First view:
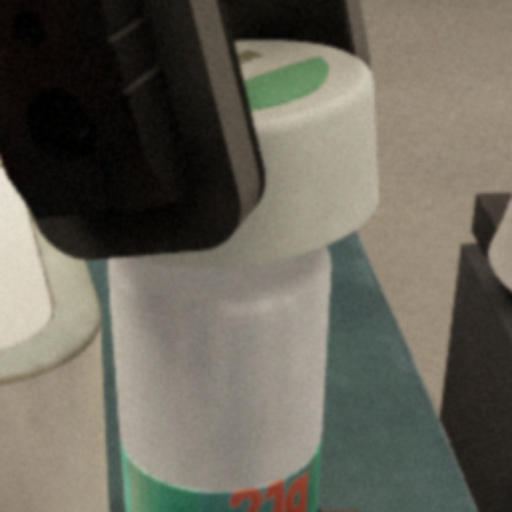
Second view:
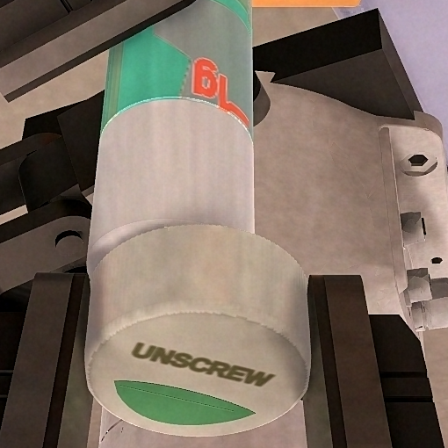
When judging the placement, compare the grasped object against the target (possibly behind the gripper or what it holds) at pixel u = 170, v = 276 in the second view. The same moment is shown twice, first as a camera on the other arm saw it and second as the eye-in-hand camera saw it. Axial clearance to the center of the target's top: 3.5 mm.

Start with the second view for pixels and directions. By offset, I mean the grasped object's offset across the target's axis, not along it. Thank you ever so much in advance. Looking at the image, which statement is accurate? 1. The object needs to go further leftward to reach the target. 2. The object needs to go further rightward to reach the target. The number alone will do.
1
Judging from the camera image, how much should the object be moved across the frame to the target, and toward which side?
4.3 mm toward the left
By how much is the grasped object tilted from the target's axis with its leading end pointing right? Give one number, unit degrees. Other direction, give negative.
-1
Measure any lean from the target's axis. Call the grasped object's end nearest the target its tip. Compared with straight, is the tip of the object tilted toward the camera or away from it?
The tip is tilted 5° away from the camera.
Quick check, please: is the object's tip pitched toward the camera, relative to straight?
No
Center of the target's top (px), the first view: [219, 250]
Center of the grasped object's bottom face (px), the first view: [233, 205]
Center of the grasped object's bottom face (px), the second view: [199, 297]
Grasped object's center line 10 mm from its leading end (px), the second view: [198, 355]
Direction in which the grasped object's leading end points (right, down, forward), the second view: [-0.01, -0.72, 0.69]
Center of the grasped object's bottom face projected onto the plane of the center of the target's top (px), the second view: [200, 277]
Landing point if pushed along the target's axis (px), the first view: [233, 234]
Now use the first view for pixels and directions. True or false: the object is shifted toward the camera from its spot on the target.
False
